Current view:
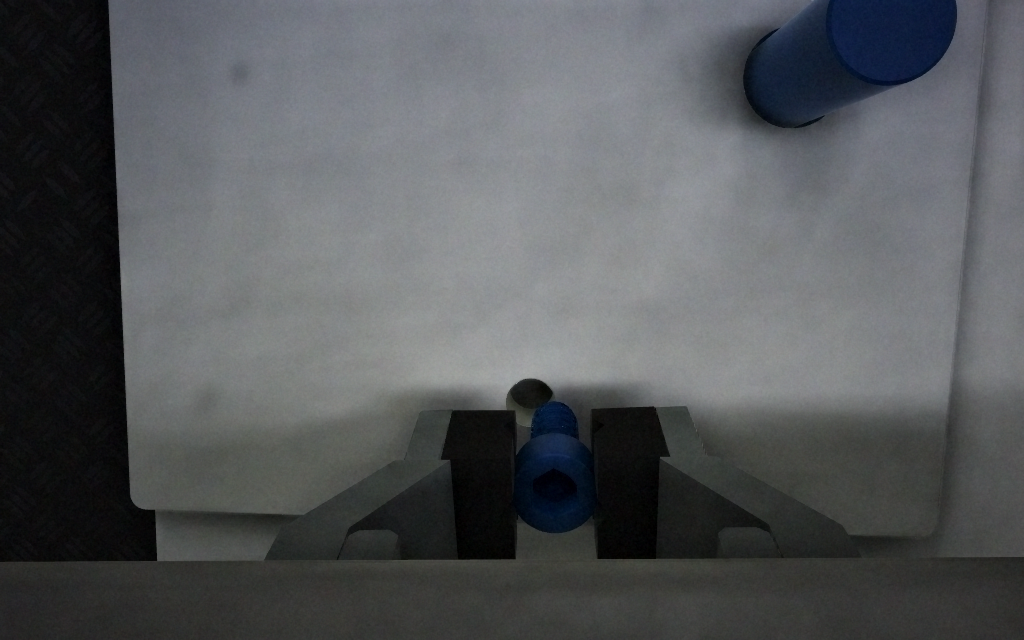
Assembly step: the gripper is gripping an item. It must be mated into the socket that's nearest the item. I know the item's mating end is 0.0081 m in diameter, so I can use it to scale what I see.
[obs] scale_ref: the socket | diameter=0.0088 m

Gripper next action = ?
Tilt the item's rear end 6 degrees toward the top of the picture, pivoting on its leading end. Move the item 4.4 mm to the left and 2.8 mm toward the top of the picture. Then guide it straight in.
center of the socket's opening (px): [530, 403]
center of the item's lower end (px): [554, 423]
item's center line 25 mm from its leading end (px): [554, 485]
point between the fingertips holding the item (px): [553, 444]
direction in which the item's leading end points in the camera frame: [0.06, -0.23, 0.97]

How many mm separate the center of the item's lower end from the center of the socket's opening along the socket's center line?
Unclear from nearly end-on: probably 0 to 10 mm. A look from the side would help.
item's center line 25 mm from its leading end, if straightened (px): [557, 467]
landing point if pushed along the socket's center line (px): [554, 417]
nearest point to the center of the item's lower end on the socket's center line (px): [530, 407]
